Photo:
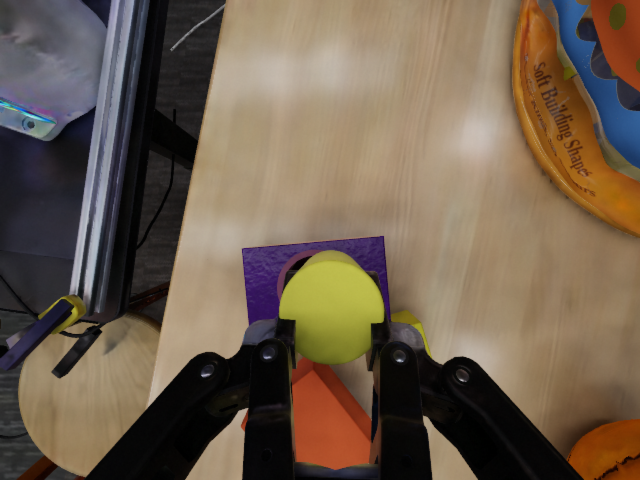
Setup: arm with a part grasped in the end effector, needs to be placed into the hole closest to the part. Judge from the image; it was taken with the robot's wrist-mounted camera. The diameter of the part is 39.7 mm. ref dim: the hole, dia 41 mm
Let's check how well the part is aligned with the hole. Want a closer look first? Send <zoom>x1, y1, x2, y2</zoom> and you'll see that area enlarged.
<zoom>230, 210, 410, 390</zoom>
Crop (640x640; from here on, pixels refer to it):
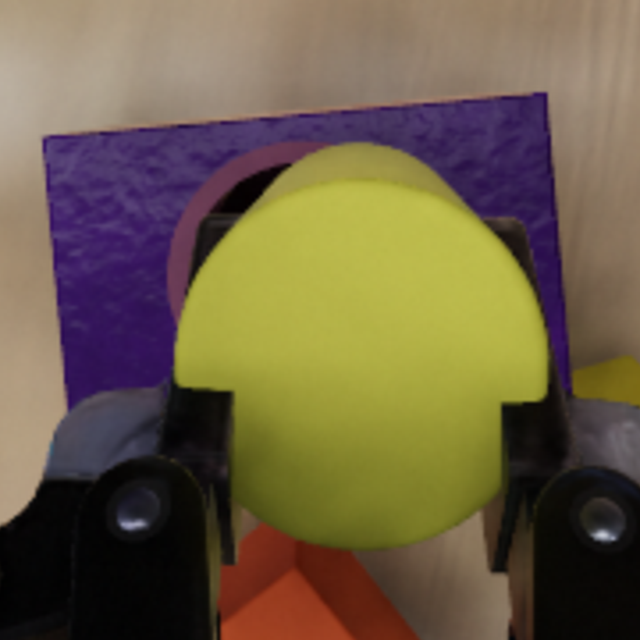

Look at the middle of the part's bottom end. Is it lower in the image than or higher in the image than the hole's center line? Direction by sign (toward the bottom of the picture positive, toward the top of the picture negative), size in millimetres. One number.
-4.2

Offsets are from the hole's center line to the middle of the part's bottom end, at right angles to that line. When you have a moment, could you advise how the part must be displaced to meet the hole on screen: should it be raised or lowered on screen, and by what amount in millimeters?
Lowered, 4.2 mm

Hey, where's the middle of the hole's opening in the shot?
(303, 277)

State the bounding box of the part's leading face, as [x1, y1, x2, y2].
[248, 143, 471, 366]

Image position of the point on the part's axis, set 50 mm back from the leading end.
(361, 314)

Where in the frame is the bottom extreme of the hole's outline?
(303, 392)

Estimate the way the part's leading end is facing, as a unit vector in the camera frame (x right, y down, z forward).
[0.03, -0.01, 1.00]

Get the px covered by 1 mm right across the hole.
5.6

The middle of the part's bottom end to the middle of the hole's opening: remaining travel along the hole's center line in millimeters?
Hard to tell when looking along the axis: about 0 to 12 mm. A look from the side would help.

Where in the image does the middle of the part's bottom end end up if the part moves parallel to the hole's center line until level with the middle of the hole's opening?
(359, 254)
